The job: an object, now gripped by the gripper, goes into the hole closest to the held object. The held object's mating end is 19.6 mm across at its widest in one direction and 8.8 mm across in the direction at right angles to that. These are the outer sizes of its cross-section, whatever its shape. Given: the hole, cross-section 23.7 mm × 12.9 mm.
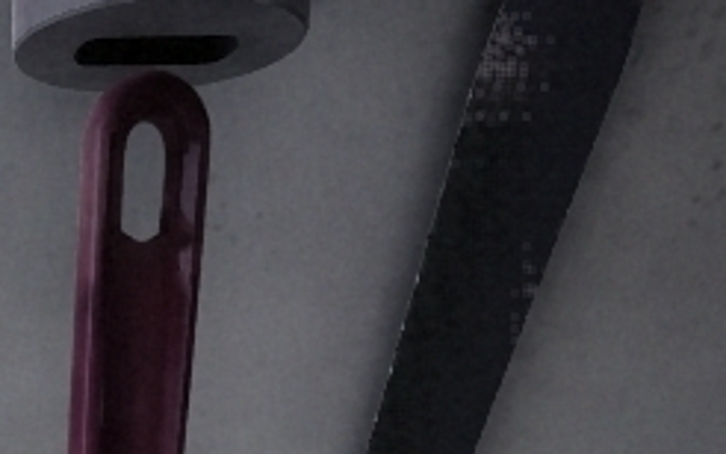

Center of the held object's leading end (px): x=150, y=71
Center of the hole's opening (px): x=154, y=51
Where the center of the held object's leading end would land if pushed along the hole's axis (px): x=150, y=55
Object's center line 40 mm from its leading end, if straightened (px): x=137, y=342
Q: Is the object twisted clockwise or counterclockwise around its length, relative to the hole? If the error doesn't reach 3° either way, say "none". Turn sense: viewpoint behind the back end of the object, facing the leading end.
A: Clockwise
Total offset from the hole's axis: 2 mm
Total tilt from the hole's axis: 1°
